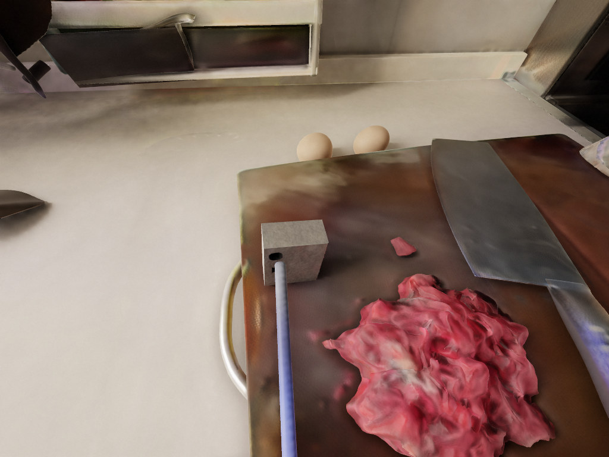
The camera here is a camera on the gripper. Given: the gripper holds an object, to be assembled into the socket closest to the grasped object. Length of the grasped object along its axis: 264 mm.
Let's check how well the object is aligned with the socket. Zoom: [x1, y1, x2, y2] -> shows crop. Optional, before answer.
[240, 250, 340, 350]
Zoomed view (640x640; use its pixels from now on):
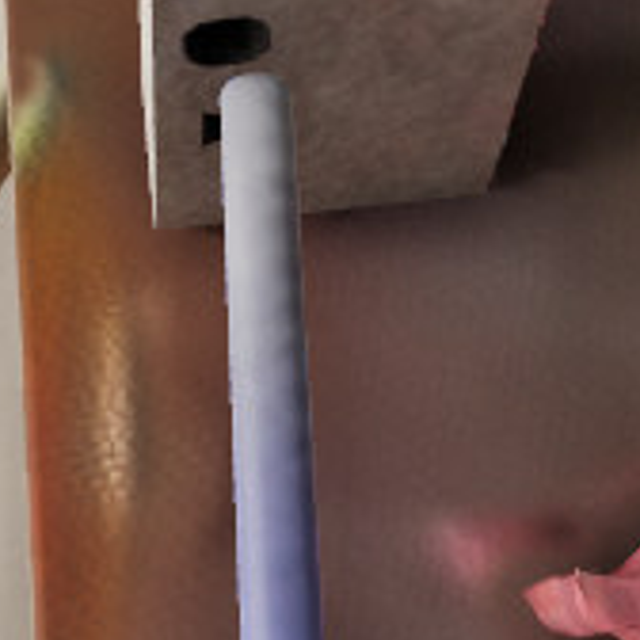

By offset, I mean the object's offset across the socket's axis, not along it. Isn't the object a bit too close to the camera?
Yes

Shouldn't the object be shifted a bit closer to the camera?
No

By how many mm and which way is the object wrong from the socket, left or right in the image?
2.3 mm right

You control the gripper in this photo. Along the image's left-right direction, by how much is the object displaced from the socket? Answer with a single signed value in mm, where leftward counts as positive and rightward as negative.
-2.3 mm

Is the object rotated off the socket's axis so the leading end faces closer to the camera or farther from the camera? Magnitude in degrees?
closer, 7 degrees

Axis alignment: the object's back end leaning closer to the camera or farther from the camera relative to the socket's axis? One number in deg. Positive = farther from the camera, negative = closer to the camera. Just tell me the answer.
+7

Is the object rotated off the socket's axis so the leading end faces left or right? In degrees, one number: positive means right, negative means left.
+5

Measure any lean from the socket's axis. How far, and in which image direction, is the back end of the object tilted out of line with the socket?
5° to the left

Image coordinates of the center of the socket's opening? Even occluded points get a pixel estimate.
(226, 42)

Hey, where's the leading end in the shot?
(255, 84)

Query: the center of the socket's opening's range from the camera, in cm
16.3 cm

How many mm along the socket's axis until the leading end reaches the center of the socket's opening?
6.3 mm

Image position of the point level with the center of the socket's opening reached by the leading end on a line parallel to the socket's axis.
(248, 30)

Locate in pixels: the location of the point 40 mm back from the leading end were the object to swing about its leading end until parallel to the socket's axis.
(313, 501)
